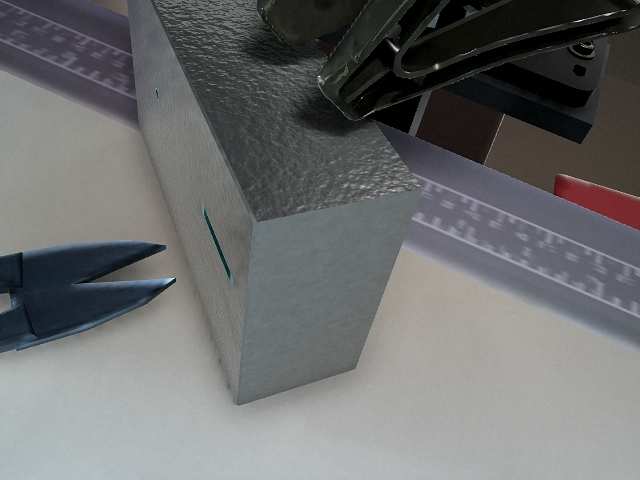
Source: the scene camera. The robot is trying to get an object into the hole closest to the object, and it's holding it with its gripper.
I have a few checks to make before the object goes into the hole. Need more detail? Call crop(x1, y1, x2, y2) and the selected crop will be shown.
crop(20, 110, 310, 400)
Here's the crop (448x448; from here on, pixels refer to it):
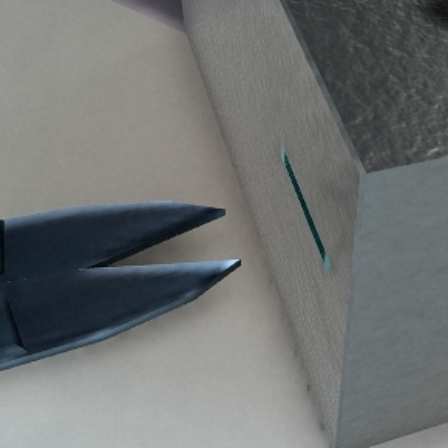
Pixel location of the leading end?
[233, 236]
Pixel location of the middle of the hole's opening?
[303, 205]
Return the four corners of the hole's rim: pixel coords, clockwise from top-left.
[284, 150], [325, 251], [324, 264], [284, 164]
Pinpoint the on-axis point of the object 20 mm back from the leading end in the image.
[102, 268]
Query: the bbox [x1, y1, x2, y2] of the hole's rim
[284, 150, 325, 264]
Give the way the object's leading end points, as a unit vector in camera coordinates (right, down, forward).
[0.91, -0.23, 0.34]
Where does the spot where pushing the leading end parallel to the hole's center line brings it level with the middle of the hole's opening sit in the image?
[295, 223]
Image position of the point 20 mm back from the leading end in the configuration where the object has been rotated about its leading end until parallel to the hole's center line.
[101, 265]
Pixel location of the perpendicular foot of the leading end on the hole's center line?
[237, 219]
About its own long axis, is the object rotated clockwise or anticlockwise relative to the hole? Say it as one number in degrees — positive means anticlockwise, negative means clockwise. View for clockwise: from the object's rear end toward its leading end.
-7
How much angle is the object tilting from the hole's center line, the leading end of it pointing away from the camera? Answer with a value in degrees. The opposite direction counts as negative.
-1
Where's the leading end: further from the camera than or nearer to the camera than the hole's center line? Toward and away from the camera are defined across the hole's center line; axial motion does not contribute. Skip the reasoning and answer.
further
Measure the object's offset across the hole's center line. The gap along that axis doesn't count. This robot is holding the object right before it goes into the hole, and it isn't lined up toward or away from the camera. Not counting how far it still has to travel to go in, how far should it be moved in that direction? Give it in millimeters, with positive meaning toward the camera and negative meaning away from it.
+9.4 mm
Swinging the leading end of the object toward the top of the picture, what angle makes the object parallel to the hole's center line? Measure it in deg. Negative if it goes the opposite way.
-1
